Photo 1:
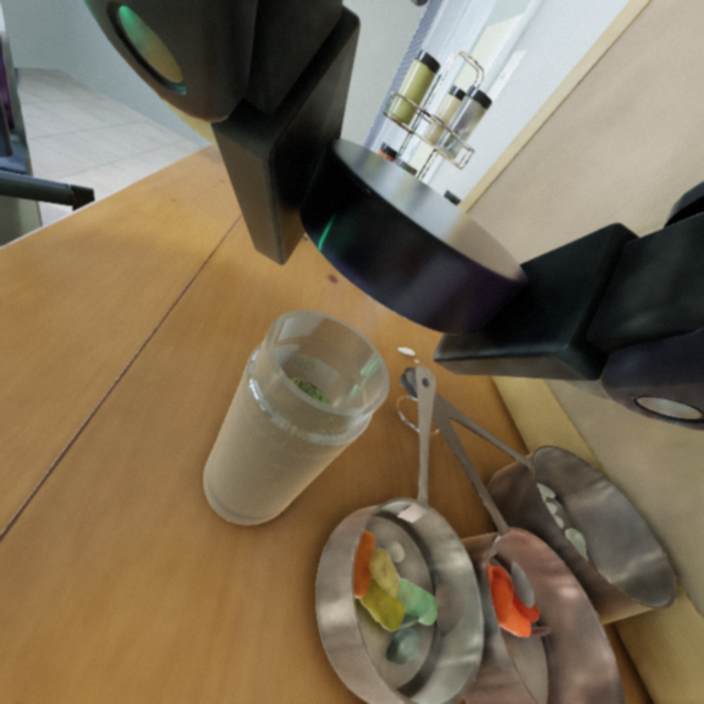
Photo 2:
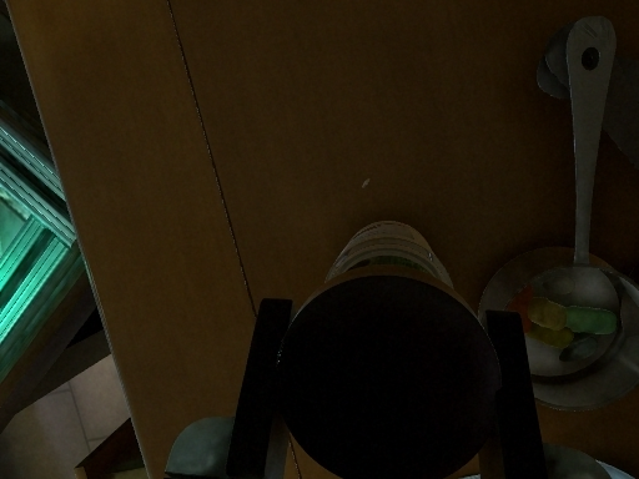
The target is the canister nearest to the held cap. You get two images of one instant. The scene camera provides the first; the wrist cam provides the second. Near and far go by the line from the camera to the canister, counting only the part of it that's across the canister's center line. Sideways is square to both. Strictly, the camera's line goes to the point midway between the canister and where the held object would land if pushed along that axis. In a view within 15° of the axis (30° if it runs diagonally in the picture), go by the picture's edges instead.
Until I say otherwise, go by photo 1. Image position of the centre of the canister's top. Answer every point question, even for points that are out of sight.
(332, 356)
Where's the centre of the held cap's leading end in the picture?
(397, 259)
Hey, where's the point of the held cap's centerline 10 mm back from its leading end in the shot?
(427, 215)
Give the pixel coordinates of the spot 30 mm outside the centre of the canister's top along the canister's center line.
(390, 271)
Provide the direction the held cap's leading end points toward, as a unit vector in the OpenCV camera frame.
[-0.47, 0.64, 0.61]
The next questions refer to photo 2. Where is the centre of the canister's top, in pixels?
(387, 313)
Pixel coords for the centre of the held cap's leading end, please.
(384, 363)
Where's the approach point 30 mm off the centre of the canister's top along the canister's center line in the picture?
(386, 349)
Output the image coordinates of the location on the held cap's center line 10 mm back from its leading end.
(384, 382)
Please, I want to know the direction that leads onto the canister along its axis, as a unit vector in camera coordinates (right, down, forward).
[0.14, -0.11, 0.98]
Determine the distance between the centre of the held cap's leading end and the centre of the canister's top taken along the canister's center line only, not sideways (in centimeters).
3.36 cm
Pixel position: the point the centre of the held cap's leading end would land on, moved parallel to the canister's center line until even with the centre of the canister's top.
(385, 320)
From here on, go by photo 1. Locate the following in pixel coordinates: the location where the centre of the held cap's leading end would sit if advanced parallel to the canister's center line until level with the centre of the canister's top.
(330, 360)
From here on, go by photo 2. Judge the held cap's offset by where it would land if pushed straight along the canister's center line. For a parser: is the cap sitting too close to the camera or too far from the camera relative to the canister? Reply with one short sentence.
It is too far from the camera.
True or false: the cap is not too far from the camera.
False
